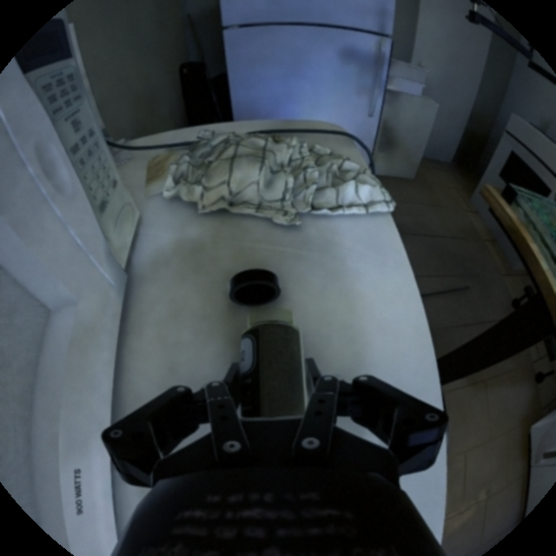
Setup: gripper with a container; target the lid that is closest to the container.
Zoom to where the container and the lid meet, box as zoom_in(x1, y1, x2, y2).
zoom_in(170, 240, 390, 460)
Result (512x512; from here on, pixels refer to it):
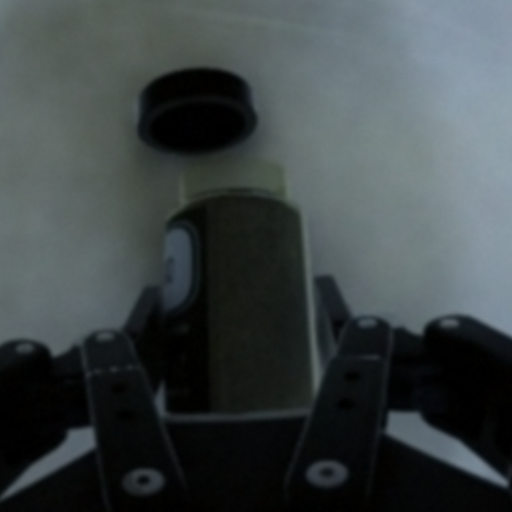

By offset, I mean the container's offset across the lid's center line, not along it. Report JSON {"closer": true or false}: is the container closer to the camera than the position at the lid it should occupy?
{"closer": true}

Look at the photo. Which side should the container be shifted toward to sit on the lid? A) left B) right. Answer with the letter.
A

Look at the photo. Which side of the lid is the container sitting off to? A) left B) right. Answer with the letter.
B

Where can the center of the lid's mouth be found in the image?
(197, 128)

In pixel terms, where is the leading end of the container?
(234, 179)

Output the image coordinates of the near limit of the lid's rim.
(193, 102)

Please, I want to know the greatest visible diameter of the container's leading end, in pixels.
106

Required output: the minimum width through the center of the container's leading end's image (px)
43

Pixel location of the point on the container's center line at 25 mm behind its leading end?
(236, 254)

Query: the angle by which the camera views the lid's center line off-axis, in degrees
61

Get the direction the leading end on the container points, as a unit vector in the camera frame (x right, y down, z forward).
[-0.04, -0.84, 0.54]

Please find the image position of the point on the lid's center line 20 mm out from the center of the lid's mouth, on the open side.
(202, 178)

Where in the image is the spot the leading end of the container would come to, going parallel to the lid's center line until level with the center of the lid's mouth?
(225, 109)

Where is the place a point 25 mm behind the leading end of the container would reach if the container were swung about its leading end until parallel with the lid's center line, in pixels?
(244, 253)
